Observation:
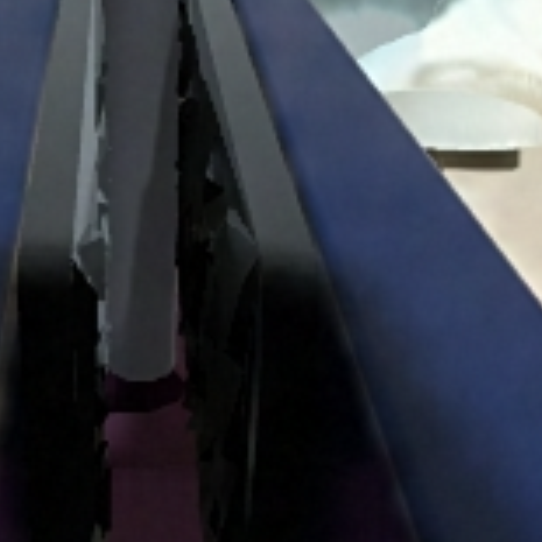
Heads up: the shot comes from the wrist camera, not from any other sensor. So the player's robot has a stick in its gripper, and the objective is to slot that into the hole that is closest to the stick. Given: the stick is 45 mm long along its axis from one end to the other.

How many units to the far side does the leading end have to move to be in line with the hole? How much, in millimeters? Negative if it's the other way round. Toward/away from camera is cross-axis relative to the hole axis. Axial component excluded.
-3.2

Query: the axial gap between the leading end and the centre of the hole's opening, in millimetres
0.7

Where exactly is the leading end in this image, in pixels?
(140, 362)

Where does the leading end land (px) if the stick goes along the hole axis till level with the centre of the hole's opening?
(140, 369)

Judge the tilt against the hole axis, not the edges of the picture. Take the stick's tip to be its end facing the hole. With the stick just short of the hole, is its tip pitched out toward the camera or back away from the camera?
Back away from the camera

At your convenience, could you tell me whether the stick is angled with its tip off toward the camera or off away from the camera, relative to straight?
Away

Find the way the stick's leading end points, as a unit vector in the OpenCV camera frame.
[0.02, 0.85, 0.53]

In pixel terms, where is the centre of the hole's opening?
(131, 386)

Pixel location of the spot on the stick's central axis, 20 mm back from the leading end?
(141, 146)

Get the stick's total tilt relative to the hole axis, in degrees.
7
